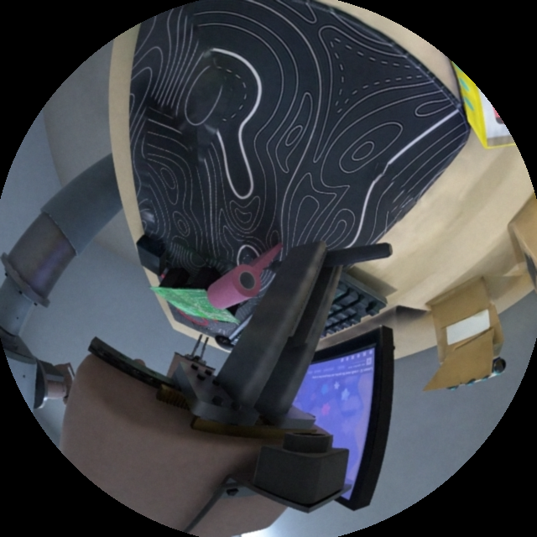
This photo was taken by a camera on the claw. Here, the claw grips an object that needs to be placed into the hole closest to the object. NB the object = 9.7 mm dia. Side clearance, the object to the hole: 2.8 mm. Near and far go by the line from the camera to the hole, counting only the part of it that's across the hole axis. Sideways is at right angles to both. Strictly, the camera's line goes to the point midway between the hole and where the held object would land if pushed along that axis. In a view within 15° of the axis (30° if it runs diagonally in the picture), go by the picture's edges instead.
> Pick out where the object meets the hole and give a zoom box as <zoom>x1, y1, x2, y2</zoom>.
<zoom>210, 220, 310, 320</zoom>
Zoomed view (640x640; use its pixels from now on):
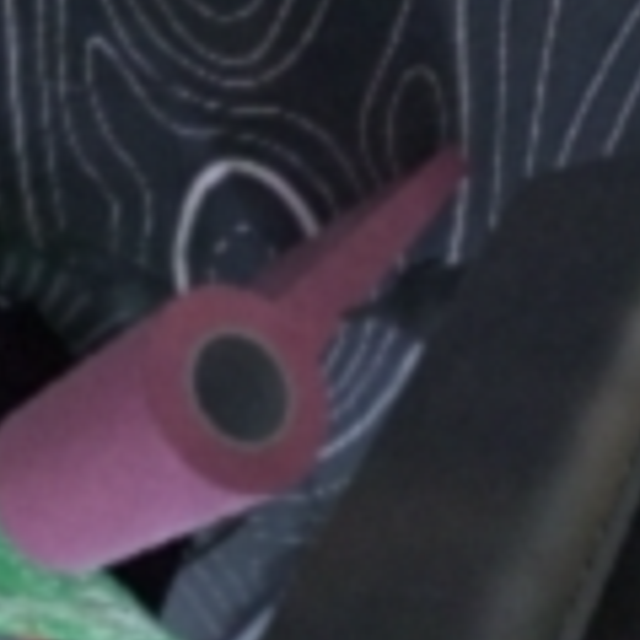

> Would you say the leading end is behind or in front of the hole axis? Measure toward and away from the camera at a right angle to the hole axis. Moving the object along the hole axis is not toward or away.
Behind

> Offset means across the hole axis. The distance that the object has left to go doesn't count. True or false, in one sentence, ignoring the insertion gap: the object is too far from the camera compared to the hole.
True, it is too far from the camera.

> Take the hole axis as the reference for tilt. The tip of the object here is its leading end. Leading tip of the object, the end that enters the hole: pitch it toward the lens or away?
Toward the lens

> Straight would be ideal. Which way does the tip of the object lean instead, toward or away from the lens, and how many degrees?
Away from the lens, 11.8°

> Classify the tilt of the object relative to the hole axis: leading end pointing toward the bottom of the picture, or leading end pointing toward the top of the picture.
Up

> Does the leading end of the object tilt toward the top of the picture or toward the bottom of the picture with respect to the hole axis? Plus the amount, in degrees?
Up, 11.5 deg

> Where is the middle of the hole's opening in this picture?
(241,387)

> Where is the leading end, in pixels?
(338,316)

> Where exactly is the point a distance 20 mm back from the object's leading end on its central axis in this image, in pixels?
(438,301)

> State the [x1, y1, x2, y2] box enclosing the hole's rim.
[193, 334, 287, 442]

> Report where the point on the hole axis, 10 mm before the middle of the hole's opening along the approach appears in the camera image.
(283,364)

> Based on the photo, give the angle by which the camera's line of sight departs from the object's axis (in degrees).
34.1 deg

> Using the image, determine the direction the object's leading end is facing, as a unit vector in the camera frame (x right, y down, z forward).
[-0.58, 0.09, 0.81]

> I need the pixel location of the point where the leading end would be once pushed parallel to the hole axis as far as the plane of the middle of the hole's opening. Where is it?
(246,368)
